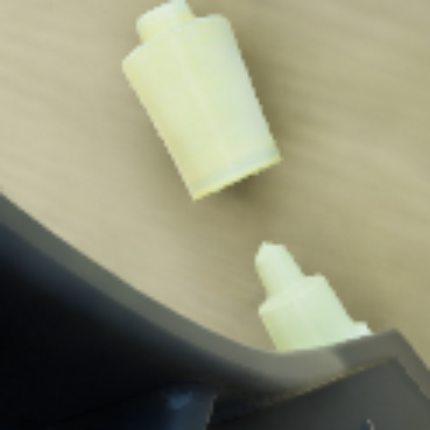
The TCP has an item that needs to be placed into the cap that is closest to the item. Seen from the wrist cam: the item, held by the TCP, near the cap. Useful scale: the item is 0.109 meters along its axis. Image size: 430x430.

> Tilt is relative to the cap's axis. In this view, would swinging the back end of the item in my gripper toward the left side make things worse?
No

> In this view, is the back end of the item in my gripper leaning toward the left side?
No

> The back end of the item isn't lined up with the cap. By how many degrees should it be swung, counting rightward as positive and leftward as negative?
-4.7°
